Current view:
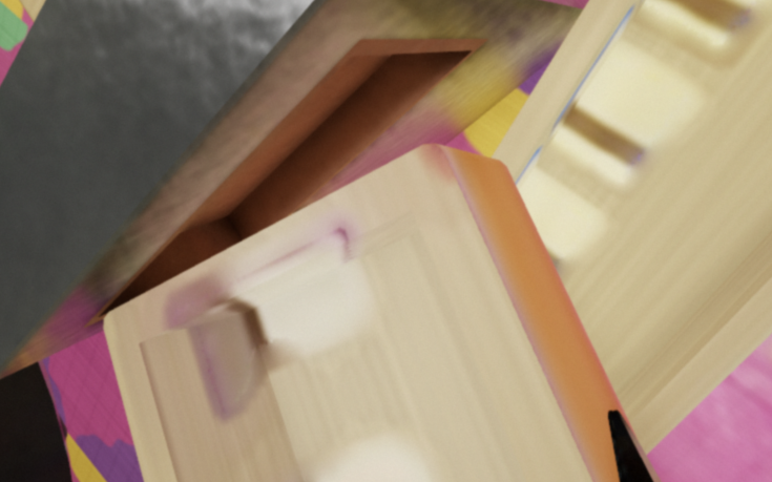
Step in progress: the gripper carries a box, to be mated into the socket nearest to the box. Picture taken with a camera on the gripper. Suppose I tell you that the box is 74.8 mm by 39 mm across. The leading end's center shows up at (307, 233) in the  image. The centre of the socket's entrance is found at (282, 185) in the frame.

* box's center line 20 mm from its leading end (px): (344, 331)
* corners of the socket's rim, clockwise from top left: (351, 56), (472, 50), (248, 250), (97, 317)
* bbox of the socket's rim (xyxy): [97, 50, 472, 317]
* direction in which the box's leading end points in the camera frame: [-0.37, -0.89, 0.25]
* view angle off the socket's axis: 77°
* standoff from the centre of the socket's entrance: 10.0 mm
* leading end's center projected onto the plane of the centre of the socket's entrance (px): (280, 191)
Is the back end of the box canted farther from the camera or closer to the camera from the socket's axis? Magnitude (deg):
3° closer
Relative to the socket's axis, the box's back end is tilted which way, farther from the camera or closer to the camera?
closer
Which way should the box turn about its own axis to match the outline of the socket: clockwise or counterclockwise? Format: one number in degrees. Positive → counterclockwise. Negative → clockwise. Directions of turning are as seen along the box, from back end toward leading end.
11
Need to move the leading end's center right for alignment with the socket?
yes
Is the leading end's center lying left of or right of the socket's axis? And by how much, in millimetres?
1.0 mm left
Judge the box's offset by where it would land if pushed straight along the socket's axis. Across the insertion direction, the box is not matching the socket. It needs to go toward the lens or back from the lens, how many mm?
Toward the lens, 3.3 mm.
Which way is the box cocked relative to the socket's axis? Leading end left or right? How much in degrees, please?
13° right
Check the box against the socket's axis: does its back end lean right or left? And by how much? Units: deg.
13° left
